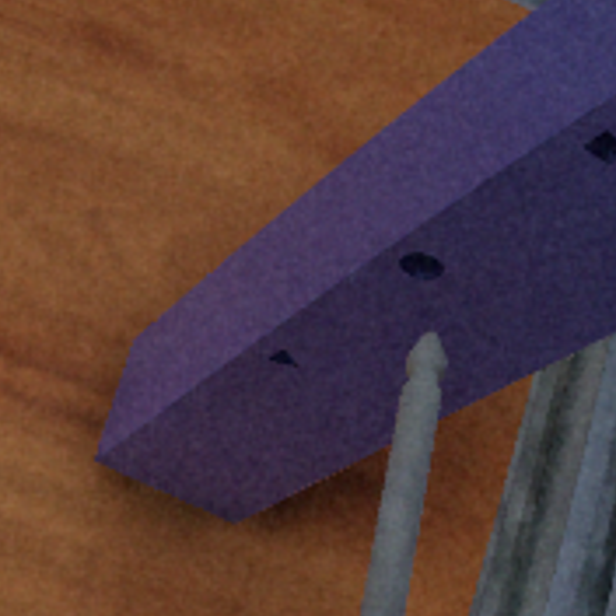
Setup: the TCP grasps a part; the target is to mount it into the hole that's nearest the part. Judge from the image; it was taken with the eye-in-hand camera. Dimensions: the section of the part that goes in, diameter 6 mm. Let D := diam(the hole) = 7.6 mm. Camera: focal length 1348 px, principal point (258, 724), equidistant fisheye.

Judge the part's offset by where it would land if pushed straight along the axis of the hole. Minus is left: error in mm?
3.9 mm

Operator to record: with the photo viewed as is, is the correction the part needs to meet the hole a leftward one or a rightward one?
Leftward

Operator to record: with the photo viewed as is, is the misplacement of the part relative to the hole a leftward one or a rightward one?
Rightward

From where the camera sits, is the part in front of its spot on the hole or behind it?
in front

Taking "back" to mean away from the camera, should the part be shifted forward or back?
back

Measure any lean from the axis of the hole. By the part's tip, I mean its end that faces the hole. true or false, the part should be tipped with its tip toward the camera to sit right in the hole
true

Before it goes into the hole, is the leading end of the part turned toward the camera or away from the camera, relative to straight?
away

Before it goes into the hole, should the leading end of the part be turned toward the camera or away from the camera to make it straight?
toward

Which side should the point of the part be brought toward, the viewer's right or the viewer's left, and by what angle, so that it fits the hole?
The viewer's right, 1.7°
